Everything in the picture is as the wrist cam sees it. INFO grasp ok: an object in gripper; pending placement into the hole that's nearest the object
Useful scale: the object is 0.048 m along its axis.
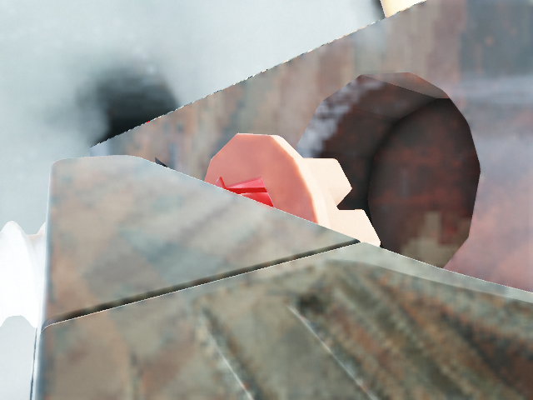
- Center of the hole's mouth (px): (368, 184)
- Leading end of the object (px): (317, 244)
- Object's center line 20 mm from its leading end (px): (198, 256)
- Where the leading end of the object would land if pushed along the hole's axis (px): (342, 243)
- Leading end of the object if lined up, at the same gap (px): (343, 183)
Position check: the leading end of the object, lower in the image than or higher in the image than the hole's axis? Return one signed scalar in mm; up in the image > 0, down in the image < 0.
-9
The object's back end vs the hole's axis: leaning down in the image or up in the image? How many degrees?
3.1° down
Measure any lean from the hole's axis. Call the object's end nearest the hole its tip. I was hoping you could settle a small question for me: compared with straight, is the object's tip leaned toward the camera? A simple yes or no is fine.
Yes
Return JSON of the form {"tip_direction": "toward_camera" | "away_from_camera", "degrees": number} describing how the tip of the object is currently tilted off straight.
{"tip_direction": "toward_camera", "degrees": 8.8}
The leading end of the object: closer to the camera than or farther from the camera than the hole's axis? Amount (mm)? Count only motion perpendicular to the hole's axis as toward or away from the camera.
5 mm farther
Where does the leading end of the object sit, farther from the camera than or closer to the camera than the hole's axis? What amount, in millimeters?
5 mm farther
